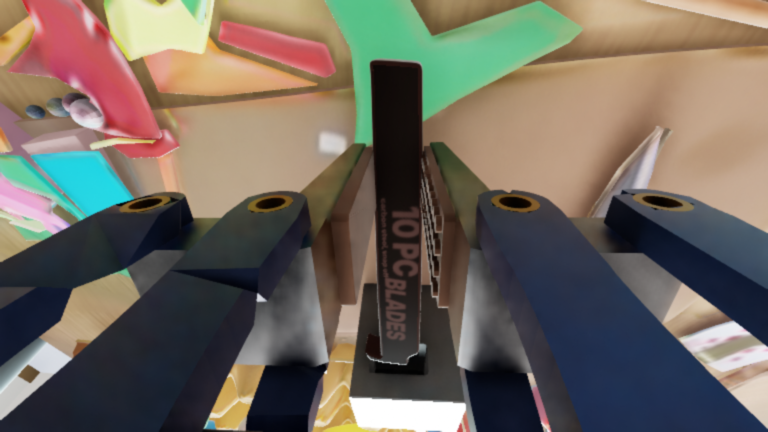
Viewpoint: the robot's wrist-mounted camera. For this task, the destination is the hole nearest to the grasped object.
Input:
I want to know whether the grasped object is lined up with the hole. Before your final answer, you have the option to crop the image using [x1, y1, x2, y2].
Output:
[300, 170, 540, 410]
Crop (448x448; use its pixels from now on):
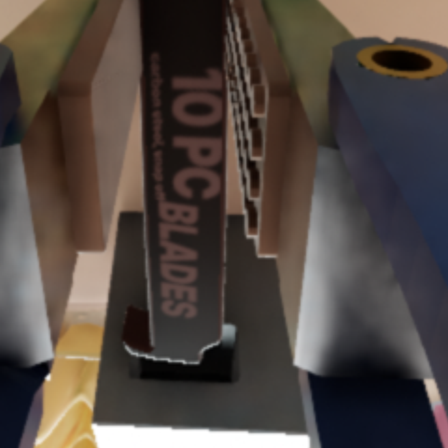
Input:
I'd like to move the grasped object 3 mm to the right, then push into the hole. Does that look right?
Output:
No. Tilt the grasped object's rear end 10.9 degrees toward the viewer, pivoting on its leading end. Turn it 2.4 degrees anticlockwise, as seen from its rear end. Then make that move, and slide it straight in.
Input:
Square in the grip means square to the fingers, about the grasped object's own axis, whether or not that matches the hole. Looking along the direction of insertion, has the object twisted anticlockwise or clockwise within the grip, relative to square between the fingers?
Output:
clockwise
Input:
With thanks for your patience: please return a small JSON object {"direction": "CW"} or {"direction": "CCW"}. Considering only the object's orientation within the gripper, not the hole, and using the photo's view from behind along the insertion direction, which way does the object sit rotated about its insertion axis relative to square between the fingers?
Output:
{"direction": "CW"}
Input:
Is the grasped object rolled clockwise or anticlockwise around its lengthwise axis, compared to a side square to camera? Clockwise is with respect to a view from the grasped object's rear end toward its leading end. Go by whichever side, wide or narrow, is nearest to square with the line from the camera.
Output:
Clockwise
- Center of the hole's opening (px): [184, 350]
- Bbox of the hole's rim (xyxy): [128, 320, 240, 383]
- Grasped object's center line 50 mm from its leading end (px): [171, 202]
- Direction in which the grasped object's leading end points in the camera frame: [0.03, 0.87, 0.50]
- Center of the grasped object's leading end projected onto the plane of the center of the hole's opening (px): [174, 350]
